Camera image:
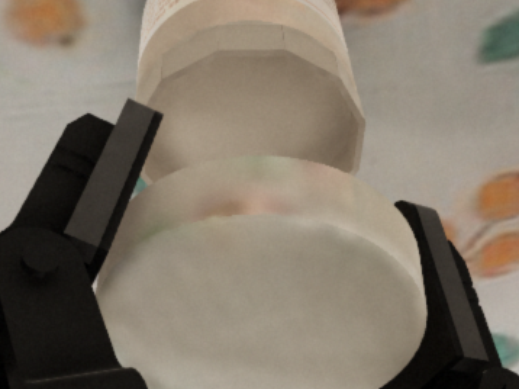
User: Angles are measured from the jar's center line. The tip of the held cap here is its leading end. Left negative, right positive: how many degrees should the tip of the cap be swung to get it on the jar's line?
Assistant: -4°
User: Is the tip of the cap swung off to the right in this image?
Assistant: Yes.
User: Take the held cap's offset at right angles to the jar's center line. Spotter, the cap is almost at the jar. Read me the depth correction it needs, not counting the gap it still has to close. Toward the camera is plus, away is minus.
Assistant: -1 mm
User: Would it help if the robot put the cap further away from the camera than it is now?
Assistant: Yes
